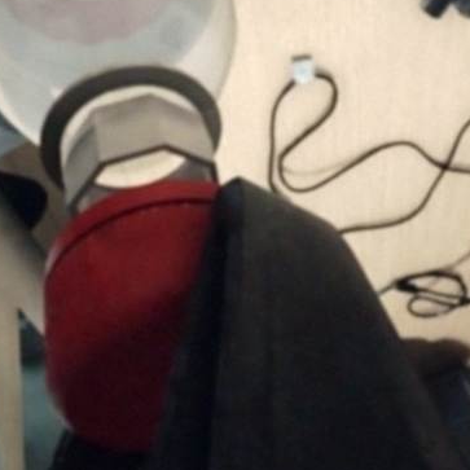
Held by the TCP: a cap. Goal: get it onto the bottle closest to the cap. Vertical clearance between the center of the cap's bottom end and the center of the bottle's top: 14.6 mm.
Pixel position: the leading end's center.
(163, 265)
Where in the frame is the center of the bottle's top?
(150, 206)
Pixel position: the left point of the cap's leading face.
(49, 294)
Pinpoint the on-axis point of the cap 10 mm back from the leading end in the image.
(176, 331)
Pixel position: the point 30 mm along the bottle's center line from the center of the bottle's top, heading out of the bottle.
(194, 391)
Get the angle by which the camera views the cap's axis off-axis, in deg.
50.9
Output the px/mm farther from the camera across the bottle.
4.3
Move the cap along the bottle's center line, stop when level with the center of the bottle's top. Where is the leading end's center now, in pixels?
(145, 189)
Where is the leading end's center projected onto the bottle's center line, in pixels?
(168, 282)
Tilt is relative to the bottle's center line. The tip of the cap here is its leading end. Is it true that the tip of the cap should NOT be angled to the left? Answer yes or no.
no
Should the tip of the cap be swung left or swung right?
It should be swung left.
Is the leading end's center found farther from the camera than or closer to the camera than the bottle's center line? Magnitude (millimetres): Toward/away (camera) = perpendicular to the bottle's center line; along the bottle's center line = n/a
4 mm closer
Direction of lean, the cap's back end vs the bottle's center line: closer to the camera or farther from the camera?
Closer
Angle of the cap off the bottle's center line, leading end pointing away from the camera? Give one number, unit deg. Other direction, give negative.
2.2
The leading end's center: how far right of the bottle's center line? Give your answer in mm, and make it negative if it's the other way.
0
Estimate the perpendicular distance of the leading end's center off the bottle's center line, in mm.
4
